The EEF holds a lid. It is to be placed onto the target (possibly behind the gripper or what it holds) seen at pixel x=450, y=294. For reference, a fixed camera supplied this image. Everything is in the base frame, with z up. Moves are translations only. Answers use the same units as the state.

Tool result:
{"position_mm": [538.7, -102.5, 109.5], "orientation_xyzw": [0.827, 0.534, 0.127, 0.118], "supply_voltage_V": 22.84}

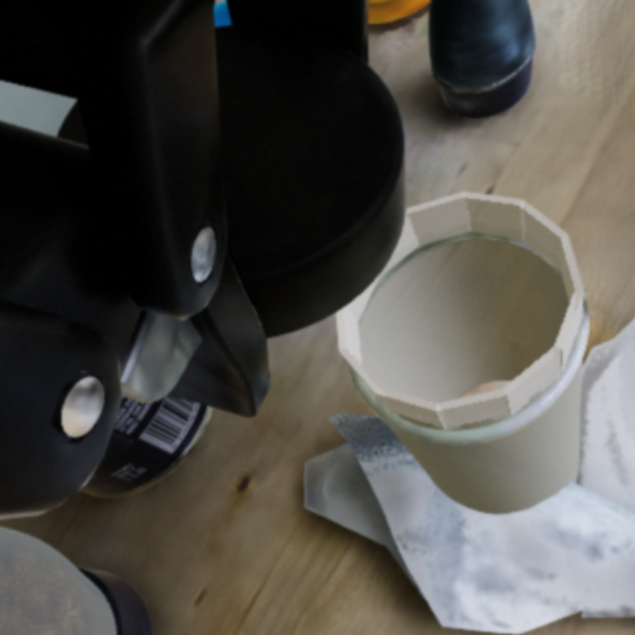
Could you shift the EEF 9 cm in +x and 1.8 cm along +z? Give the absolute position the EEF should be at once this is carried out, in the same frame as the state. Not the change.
[628.7, -102.5, 127.5]
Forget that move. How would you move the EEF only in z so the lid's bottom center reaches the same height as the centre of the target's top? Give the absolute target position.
[538.7, -102.5, 88.9]
